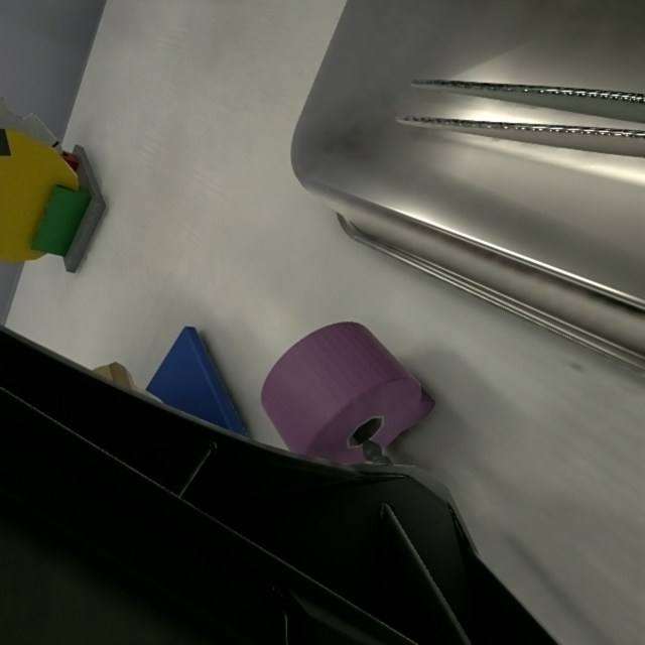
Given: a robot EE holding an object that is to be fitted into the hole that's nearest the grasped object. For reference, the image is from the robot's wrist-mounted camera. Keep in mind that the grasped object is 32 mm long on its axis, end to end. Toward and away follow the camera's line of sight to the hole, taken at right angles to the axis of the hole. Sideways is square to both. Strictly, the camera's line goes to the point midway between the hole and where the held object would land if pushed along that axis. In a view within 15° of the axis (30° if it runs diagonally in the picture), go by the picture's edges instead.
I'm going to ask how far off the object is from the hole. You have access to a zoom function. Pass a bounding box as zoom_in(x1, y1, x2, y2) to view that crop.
zoom_in(310, 380, 420, 490)
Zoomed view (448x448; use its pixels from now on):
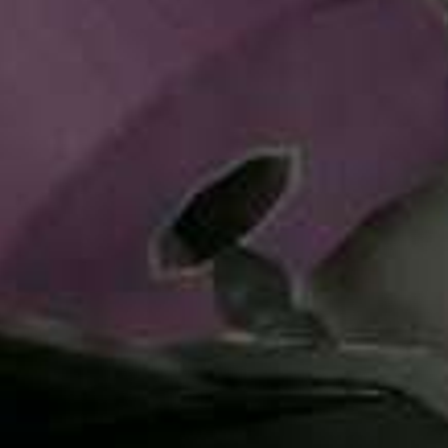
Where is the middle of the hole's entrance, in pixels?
(225, 213)
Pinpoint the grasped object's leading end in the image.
(223, 252)
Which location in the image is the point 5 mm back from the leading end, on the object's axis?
(262, 305)
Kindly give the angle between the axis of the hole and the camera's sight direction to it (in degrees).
68.3
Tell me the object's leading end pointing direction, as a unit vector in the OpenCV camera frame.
[-0.51, -0.61, 0.61]
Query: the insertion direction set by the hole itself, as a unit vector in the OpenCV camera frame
[-0.53, -0.61, 0.59]
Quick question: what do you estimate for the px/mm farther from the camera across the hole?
4.9
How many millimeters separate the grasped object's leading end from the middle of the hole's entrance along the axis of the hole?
3.8 mm
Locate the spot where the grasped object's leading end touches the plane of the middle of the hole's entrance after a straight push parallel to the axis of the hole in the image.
(194, 213)
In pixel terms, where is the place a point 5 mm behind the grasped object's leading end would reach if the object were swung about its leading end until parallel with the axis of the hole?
(263, 304)
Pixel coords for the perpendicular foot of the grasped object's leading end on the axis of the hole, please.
(254, 250)
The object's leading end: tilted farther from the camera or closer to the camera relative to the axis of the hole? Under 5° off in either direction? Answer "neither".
neither
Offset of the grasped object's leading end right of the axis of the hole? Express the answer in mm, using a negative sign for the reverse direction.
-1.9
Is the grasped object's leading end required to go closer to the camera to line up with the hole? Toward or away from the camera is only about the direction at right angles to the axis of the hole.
No
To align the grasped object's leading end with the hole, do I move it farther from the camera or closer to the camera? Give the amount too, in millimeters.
3.8 mm farther
